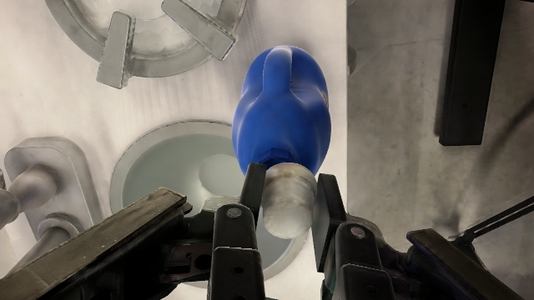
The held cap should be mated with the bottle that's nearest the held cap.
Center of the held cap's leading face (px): (288, 186)
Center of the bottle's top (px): (275, 175)
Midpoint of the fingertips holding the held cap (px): (288, 188)
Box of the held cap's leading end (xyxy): [259, 161, 317, 209]
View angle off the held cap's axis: 33 degrees
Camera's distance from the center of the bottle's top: 17.4 cm
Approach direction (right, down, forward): [0.09, -0.44, 0.89]
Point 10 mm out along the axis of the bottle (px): (273, 187)
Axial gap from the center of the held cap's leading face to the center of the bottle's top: 3.5 mm
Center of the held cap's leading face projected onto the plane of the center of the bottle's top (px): (288, 182)
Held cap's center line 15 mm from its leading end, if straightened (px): (286, 206)
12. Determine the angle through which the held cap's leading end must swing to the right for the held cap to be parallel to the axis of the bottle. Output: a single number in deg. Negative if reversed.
1
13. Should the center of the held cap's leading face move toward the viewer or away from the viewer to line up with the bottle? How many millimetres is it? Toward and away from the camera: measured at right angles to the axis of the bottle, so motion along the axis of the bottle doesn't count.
Toward, 2.7 mm
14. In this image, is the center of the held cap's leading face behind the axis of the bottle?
Yes
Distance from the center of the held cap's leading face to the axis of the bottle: 6.8 mm
